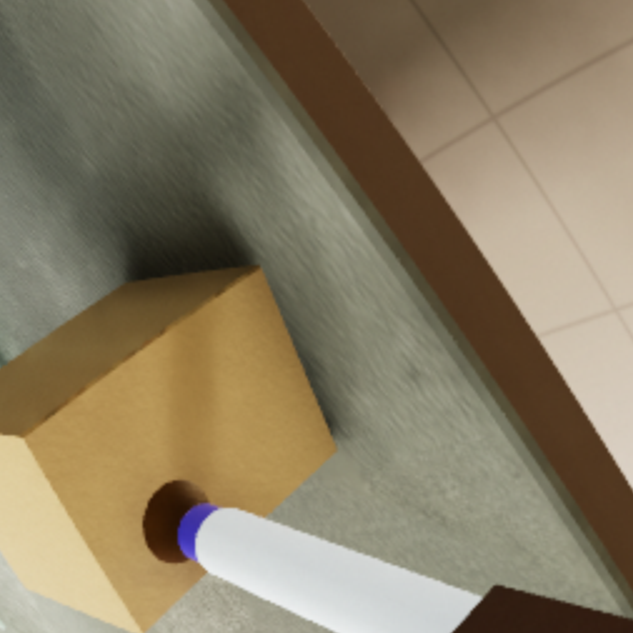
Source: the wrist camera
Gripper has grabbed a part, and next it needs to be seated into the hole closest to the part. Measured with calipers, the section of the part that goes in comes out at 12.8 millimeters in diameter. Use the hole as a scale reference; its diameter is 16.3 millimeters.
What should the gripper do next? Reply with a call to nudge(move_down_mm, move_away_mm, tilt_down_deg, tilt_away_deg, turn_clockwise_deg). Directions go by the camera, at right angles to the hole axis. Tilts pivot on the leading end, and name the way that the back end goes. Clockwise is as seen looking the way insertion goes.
nudge(-0.9, -3.4, -6, 4, 0)
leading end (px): (201, 531)
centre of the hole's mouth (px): (178, 521)
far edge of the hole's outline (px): (210, 529)
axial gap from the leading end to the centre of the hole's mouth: 4 mm
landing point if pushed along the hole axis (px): (191, 529)
